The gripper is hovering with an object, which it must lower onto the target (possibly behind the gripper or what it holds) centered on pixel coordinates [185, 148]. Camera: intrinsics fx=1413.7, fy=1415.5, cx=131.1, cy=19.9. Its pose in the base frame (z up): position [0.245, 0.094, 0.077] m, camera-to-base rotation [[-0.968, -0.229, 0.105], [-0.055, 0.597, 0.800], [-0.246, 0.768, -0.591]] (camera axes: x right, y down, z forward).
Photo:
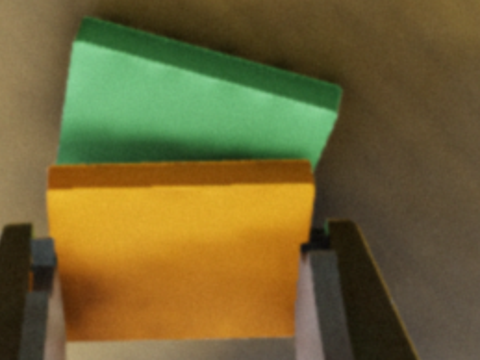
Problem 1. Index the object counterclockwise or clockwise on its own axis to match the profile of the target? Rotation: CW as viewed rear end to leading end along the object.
Clockwise
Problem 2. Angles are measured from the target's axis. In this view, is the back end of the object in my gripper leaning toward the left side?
No
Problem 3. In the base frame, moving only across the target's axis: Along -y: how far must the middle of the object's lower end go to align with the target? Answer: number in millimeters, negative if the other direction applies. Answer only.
8
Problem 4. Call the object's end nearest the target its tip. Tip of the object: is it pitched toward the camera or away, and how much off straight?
Away, 10.2°
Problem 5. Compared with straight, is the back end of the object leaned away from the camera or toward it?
Toward the camera
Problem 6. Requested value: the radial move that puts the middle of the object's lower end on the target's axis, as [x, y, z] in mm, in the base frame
[1.2, -8.2, 0.0]
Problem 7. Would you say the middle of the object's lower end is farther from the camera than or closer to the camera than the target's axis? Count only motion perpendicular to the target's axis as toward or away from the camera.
Farther
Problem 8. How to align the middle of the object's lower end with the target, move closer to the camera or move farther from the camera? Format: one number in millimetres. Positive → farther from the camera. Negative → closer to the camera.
-8
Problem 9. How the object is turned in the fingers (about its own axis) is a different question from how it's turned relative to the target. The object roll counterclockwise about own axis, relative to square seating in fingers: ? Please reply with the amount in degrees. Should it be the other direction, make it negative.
-1.5
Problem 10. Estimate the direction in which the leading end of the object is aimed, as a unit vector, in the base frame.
[0.26, 0.16, -0.95]
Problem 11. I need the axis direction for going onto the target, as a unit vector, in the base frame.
[0.00, 0.00, -1.00]
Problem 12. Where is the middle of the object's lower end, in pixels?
[177, 242]
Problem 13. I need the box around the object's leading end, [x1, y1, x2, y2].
[46, 157, 312, 316]
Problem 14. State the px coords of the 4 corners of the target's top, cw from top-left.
[71, 40], [339, 115], [283, 242], [52, 177]
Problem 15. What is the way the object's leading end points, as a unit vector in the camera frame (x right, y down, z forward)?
[-0.02, -0.70, 0.72]
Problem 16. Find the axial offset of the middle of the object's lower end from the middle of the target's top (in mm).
6 mm
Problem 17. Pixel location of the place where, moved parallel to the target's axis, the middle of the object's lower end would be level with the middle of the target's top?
[190, 193]
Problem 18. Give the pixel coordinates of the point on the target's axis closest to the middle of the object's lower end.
[171, 197]
